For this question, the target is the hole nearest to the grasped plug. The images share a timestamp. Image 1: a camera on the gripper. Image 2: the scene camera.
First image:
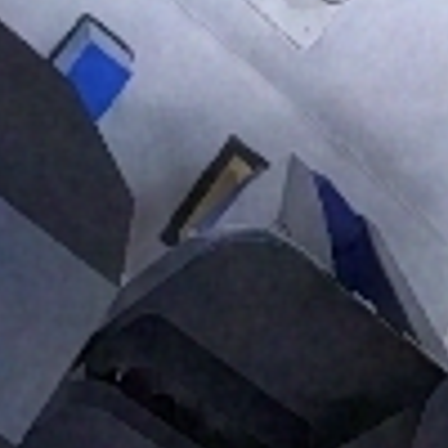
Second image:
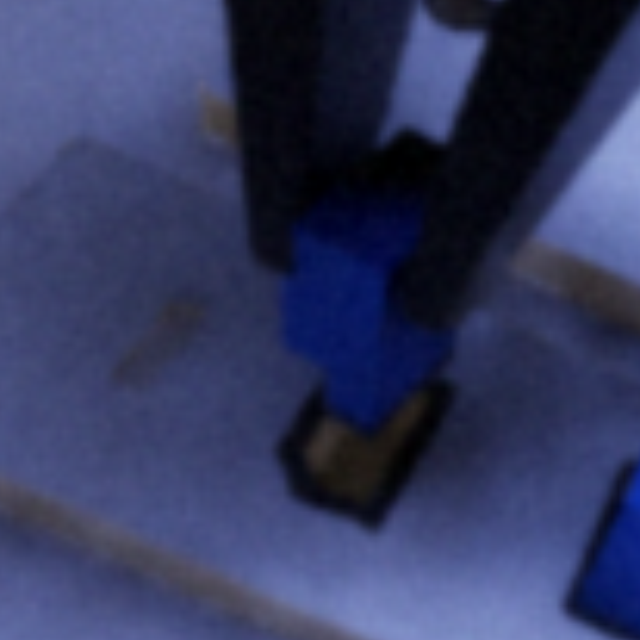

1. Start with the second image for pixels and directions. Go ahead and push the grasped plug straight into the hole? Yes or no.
No. Swing the grasped plug's tail end 10 degrees to the near side, pivoting on its leading end. Shift the grasped plug 2 mm left. Then slide it straight in.
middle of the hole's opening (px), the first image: [224, 210]
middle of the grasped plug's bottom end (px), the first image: [239, 211]
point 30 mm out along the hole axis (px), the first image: [294, 221]
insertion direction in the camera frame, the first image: [-0.41, 0.00, 0.91]
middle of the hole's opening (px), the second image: [365, 431]
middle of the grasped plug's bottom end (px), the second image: [384, 383]
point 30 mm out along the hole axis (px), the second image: [380, 273]
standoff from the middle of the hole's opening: 10 mm
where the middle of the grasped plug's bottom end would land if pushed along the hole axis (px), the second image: [378, 432]
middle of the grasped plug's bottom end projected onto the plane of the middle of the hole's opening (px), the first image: [217, 208]
